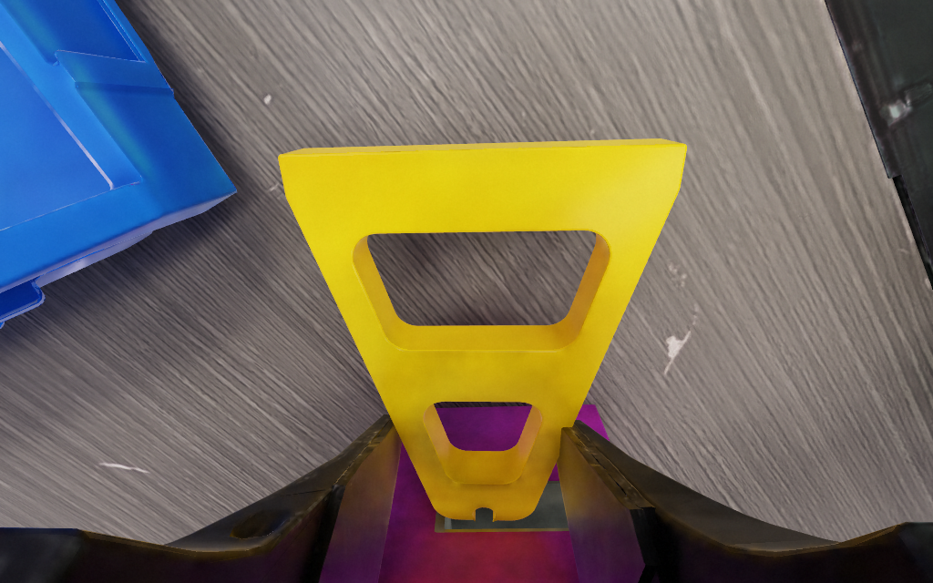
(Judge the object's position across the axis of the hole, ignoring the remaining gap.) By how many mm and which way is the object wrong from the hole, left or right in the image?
13.0 mm left
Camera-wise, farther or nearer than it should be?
Nearer
